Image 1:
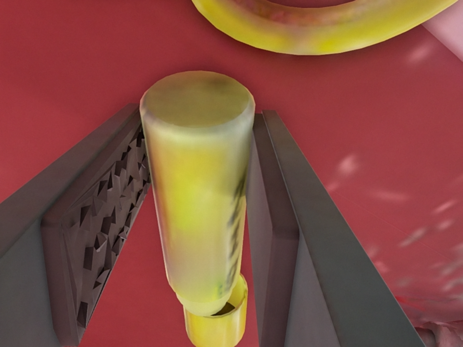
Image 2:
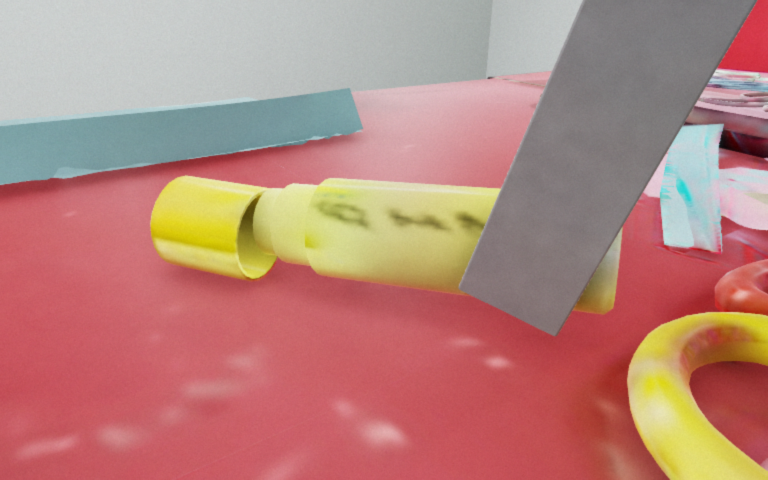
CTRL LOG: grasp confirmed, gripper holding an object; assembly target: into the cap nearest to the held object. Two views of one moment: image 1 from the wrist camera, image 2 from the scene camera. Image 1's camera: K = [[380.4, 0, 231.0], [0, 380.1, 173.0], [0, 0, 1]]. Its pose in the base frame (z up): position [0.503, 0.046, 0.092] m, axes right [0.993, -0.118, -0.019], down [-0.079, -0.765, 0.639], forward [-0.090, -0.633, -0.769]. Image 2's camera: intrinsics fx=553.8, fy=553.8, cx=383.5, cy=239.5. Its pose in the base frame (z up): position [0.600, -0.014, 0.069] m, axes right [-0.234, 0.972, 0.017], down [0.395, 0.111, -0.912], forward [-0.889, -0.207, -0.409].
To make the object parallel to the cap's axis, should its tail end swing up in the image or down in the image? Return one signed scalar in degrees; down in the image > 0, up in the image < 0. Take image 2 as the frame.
3.4
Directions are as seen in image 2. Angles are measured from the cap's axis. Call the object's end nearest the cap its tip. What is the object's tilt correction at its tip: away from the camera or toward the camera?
The tip needs 3.0° toward the camera.
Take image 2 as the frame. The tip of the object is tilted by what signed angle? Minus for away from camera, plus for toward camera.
-3.0°
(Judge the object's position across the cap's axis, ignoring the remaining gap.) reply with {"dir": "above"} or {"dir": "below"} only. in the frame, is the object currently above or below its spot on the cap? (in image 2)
{"dir": "above"}
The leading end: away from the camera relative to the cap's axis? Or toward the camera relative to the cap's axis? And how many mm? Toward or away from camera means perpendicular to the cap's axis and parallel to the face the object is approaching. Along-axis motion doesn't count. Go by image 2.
Away, 2.1 mm
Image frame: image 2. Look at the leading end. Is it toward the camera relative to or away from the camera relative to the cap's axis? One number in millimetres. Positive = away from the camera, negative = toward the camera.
2.1
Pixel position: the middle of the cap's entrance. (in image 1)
[214, 289]
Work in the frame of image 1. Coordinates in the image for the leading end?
[204, 293]
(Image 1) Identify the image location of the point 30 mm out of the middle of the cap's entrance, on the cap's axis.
[213, 234]
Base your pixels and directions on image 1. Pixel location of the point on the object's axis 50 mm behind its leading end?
[201, 200]
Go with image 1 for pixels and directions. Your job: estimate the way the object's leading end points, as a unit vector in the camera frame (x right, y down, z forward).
[-0.03, 0.72, 0.70]
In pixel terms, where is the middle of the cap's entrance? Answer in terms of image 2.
[261, 234]
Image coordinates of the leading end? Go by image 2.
[272, 221]
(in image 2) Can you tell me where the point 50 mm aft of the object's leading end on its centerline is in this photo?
[462, 240]
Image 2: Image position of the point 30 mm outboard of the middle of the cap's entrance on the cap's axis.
[370, 254]
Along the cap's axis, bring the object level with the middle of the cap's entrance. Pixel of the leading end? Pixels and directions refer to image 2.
[268, 220]
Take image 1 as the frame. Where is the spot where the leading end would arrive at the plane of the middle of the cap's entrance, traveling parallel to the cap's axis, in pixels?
[204, 295]
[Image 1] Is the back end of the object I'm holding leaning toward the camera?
Yes.
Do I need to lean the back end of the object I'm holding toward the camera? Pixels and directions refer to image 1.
No.
